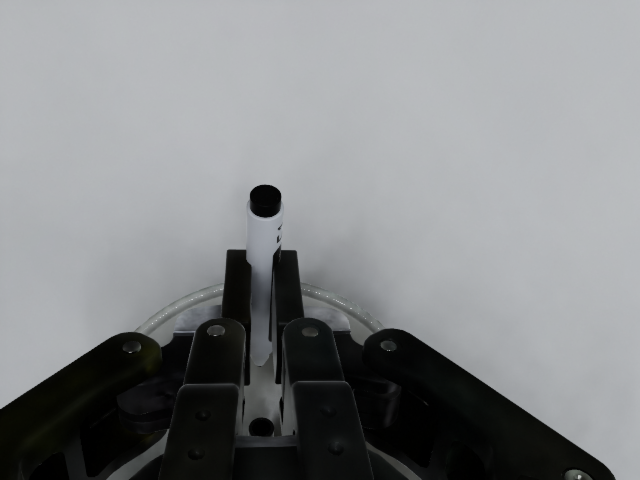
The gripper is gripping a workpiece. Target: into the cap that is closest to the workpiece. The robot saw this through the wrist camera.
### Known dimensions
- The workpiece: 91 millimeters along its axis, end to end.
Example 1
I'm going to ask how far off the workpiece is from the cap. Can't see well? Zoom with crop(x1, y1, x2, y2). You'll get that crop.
crop(170, 260, 370, 460)
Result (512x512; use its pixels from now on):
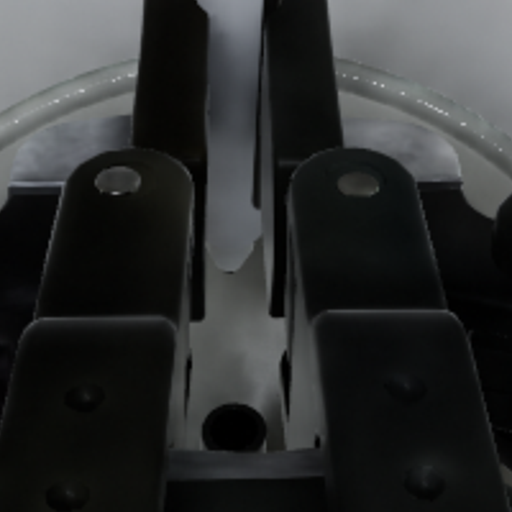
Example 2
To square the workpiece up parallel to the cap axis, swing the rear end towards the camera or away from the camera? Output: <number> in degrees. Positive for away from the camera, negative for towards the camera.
+12
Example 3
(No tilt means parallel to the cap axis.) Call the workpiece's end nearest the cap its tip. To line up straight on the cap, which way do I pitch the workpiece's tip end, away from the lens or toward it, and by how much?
Toward the lens, 12°
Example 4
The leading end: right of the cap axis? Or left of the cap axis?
Left
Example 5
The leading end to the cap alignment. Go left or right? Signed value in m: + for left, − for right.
-0.0016
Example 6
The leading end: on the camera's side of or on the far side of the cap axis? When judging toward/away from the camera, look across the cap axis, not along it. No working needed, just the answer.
Far side
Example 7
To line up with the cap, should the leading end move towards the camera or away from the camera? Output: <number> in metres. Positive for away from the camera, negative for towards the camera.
-0.0050
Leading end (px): (228, 272)
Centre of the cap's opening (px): (234, 429)
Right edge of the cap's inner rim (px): (258, 429)
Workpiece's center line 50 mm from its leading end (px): (236, 72)
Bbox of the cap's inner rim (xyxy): [209, 409, 258, 450]
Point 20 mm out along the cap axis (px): (237, 348)
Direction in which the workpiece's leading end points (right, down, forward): [-0.09, 0.64, 0.76]
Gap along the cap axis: 0.0307 m
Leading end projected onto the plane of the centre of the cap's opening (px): (224, 402)
